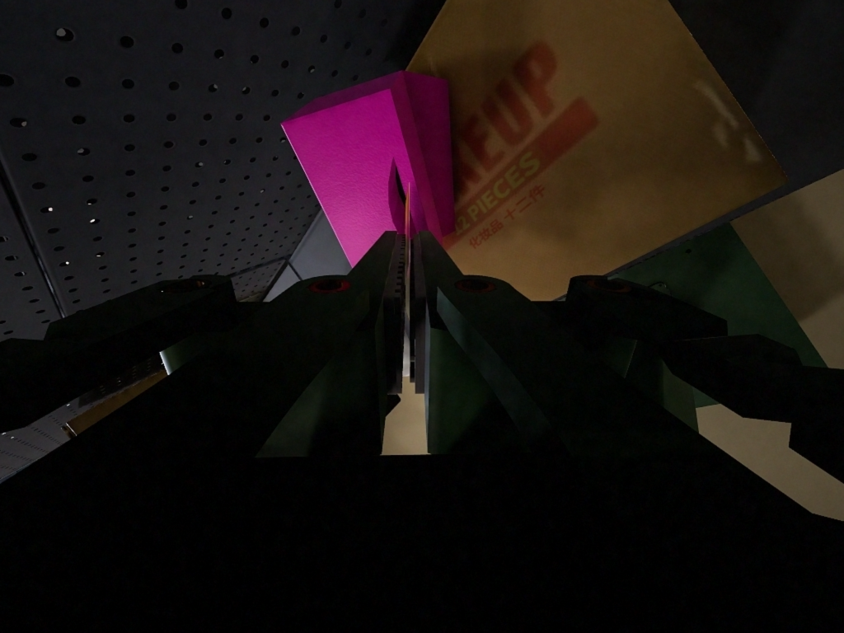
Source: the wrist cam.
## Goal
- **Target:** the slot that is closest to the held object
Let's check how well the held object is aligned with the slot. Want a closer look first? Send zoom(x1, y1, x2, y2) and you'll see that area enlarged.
zoom(250, 120, 490, 360)
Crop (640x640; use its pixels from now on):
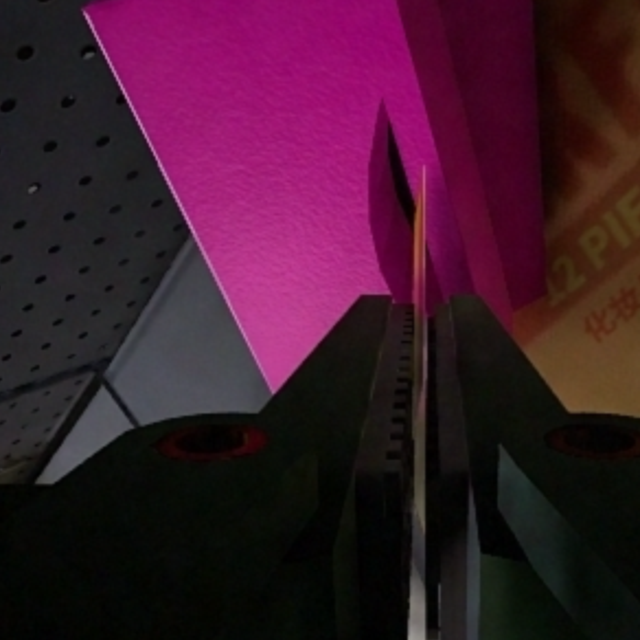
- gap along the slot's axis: 4.9 mm
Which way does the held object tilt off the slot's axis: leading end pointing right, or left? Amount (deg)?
left, 5°
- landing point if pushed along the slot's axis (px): (447, 291)
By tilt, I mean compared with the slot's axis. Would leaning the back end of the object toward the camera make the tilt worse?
No
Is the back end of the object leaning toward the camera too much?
No
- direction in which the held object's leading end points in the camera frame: [-0.02, -0.76, 0.65]
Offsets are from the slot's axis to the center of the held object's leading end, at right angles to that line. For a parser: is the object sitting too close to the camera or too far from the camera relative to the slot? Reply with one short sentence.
It is too far from the camera.
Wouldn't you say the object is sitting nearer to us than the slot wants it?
No
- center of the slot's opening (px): (405, 263)
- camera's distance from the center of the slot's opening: 15.6 cm
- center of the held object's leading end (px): (445, 305)
